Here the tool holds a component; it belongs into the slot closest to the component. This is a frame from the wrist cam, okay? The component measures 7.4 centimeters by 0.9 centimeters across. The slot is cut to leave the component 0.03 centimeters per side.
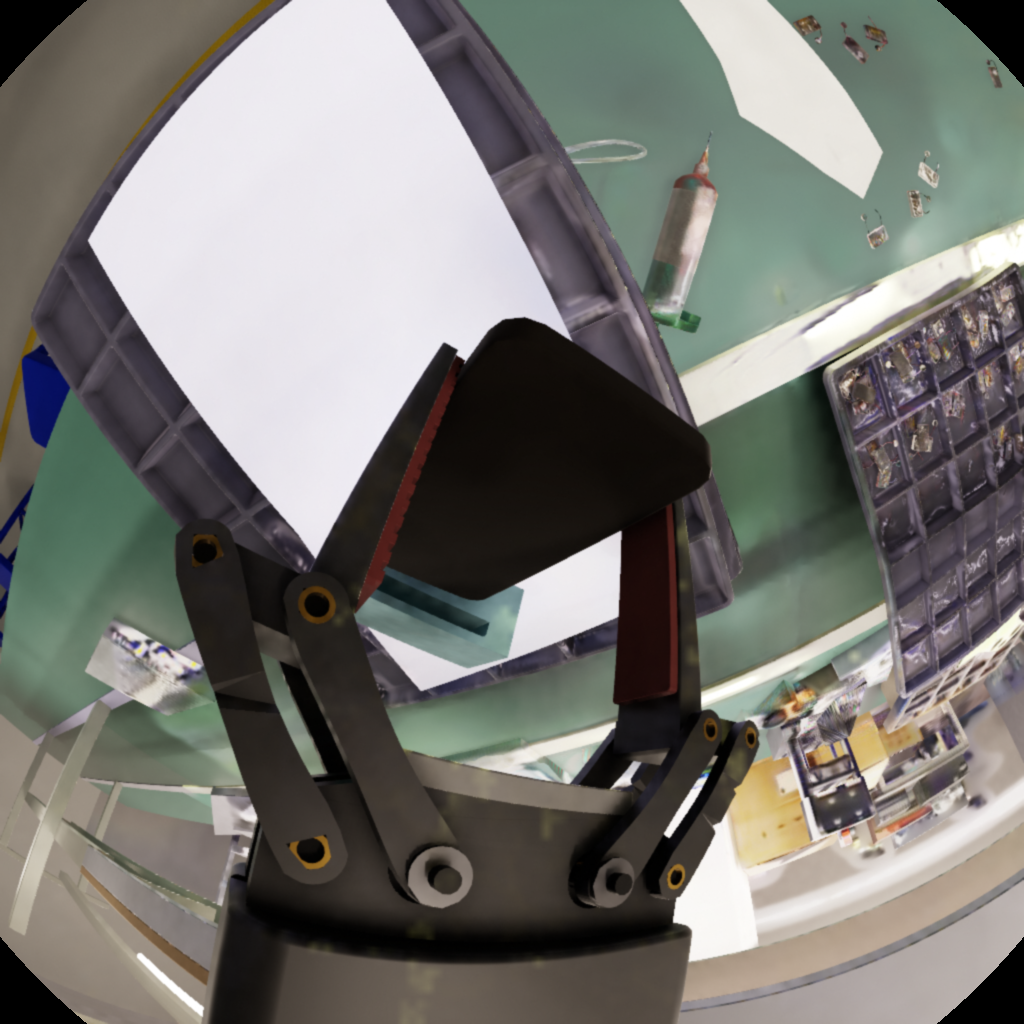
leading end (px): [416, 571]
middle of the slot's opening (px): [427, 603]
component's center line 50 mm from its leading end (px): [455, 538]
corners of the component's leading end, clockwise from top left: [361, 538], [472, 586], [469, 601], [355, 554]
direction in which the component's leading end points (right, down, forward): [-0.50, 0.38, 0.78]
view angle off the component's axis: 25 degrees
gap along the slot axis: 11.2 mm
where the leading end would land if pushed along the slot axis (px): [409, 577]
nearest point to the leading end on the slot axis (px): [435, 598]
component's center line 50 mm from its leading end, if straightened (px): [455, 536]
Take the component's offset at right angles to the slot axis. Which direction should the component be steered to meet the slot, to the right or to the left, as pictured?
It should be steered to the right.
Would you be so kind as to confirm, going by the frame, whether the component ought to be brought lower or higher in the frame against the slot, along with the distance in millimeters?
Lower, 12.4 mm
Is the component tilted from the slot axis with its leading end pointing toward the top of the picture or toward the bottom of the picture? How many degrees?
up, 1 degree
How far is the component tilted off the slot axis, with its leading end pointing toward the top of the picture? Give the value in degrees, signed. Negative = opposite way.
1
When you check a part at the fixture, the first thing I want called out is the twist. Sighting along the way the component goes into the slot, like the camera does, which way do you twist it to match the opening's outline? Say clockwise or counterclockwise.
clockwise
